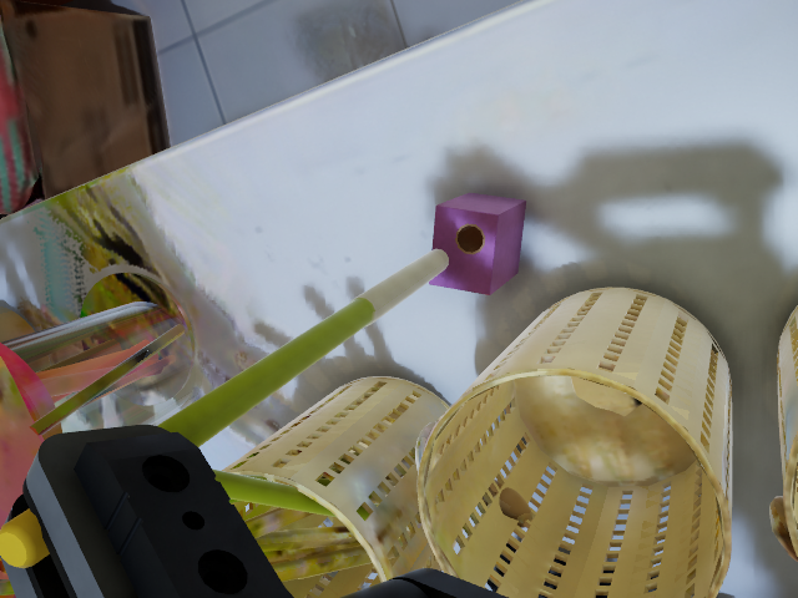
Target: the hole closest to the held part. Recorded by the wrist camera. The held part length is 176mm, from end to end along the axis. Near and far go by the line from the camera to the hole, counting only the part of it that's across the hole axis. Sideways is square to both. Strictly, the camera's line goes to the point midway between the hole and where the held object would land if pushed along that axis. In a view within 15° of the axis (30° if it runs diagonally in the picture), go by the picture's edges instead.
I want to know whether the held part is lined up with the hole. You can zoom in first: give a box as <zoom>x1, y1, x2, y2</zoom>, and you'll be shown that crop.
<zoom>380, 180, 510, 310</zoom>
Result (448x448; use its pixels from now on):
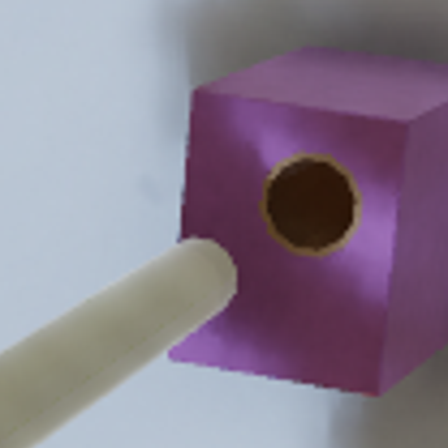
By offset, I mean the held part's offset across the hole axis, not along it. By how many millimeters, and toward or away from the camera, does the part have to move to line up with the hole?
4.8 mm toward the camera.
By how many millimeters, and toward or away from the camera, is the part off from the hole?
4.8 mm away from the camera.
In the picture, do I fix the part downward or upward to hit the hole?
Fix it upward in the picture.
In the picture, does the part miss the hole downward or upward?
It misses downward in the picture.
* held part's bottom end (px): (204, 273)
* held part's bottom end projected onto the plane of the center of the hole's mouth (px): (274, 234)
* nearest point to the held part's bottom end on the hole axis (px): (242, 241)
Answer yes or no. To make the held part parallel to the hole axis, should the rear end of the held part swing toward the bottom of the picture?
no
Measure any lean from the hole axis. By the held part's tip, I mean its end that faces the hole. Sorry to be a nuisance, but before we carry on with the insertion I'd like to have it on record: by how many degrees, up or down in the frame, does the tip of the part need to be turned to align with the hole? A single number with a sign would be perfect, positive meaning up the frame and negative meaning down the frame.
-2°
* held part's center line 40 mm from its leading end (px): (46, 379)
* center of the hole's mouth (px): (310, 204)
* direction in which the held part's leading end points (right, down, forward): [0.36, -0.26, 0.90]
